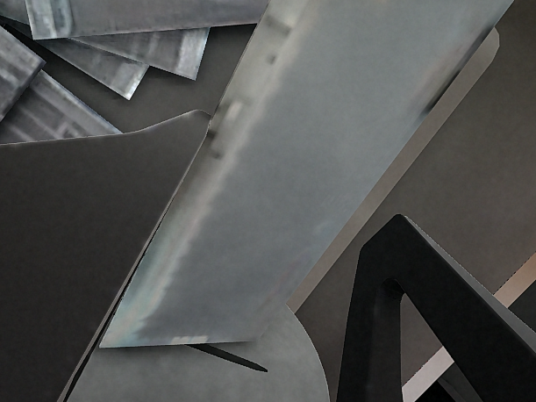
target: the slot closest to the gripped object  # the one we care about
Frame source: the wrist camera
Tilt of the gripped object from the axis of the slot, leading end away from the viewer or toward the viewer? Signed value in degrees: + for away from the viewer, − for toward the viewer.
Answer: 0
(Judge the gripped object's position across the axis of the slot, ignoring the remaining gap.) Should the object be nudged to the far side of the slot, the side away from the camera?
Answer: Yes
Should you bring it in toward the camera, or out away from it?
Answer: Out away from it
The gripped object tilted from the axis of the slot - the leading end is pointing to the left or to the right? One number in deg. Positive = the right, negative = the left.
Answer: 0
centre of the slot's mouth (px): [194, 343]
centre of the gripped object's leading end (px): [187, 343]
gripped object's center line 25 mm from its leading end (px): [226, 282]
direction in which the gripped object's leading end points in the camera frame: [-0.48, 0.75, 0.45]
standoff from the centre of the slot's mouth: 0.0031 m
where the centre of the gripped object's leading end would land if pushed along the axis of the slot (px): [183, 350]
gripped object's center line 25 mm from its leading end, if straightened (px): [227, 282]
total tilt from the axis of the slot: 1°
